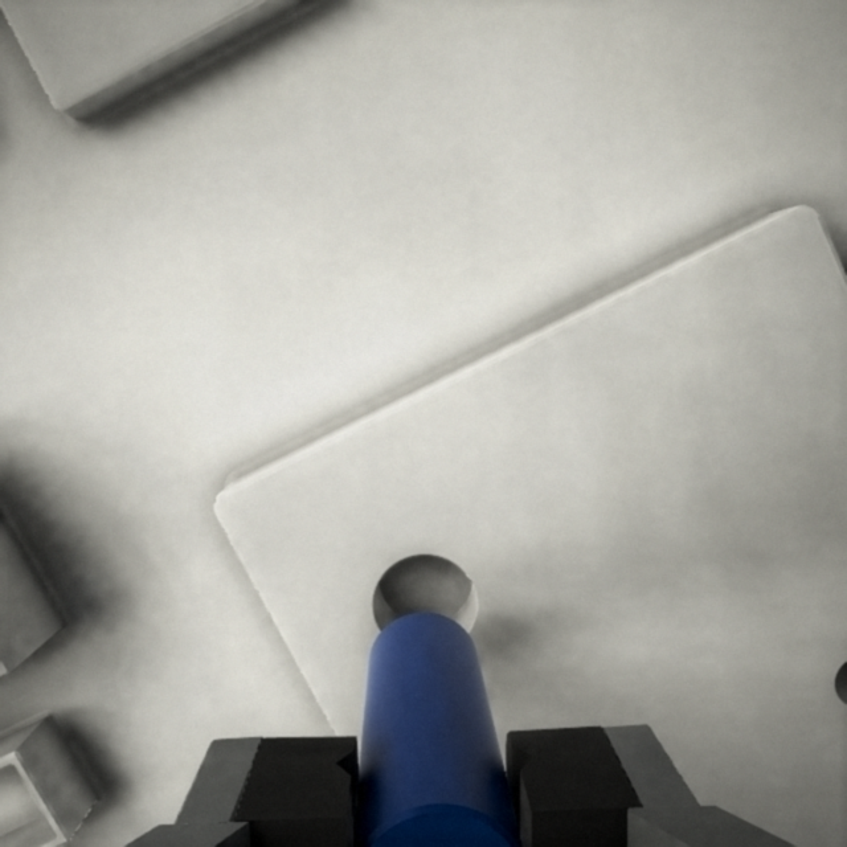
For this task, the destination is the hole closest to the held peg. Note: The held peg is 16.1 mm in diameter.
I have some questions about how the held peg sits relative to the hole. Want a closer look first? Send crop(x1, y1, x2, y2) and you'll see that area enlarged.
crop(180, 377, 650, 847)
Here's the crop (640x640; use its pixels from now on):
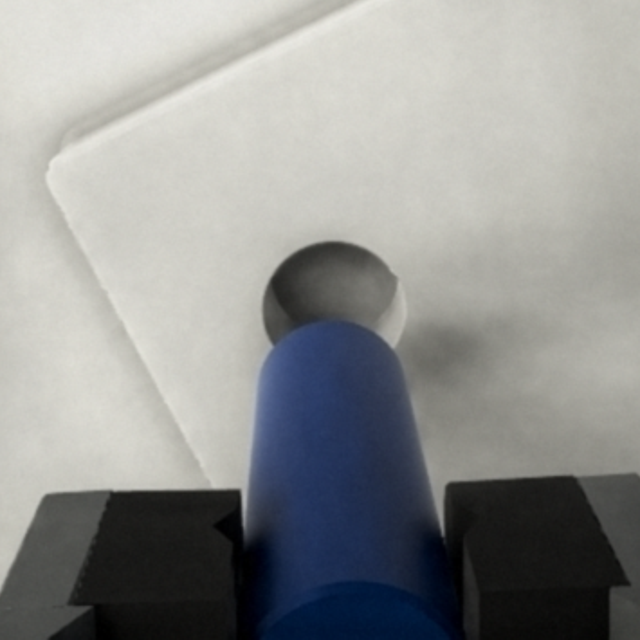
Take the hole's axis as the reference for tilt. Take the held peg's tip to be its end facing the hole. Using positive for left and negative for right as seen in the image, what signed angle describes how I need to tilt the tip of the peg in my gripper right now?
-2°
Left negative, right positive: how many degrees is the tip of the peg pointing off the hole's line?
-2°
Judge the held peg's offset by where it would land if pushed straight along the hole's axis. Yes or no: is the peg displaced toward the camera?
No
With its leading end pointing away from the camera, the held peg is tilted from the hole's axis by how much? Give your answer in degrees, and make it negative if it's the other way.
1
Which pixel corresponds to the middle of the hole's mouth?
[334, 310]
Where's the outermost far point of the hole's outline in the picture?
[332, 378]
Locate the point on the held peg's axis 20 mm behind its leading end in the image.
[338, 482]
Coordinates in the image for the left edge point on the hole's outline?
[263, 309]
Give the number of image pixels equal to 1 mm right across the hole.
8.4
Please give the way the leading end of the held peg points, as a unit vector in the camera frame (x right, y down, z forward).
[-0.03, -0.12, 0.99]
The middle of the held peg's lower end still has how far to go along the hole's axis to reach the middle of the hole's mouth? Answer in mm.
13.7 mm
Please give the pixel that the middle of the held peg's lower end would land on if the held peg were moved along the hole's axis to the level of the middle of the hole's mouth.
[332, 342]
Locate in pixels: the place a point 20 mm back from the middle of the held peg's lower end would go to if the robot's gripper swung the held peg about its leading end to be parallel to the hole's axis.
[329, 485]
